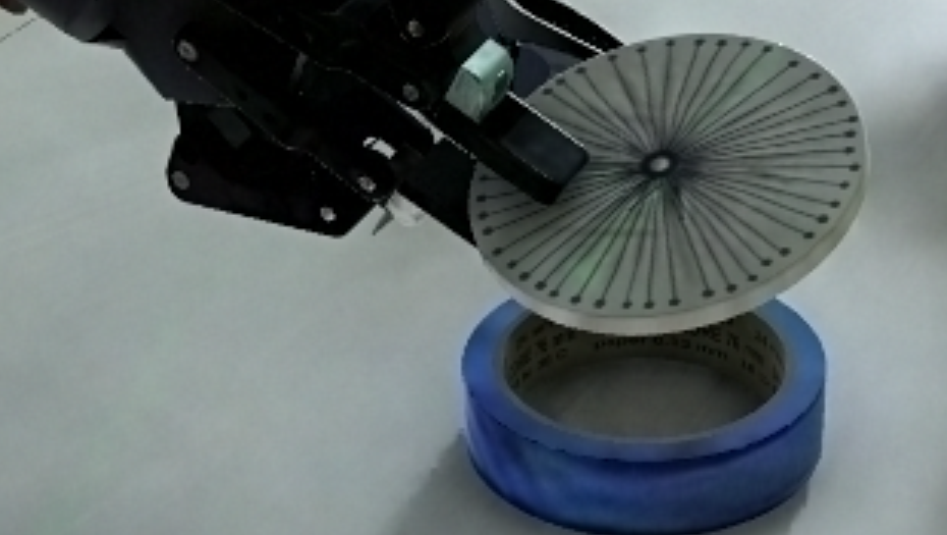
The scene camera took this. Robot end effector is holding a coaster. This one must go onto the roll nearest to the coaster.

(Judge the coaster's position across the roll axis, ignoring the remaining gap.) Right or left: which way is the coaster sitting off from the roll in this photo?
right
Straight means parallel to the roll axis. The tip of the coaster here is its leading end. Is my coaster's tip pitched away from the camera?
Yes.
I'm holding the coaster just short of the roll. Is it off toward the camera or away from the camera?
It's off away from the camera.
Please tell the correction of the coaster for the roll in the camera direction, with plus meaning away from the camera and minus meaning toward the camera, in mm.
-10.0 mm
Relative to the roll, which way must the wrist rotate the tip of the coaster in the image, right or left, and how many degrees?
Left, 11 degrees
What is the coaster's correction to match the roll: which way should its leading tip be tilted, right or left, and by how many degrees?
Left, 11 degrees
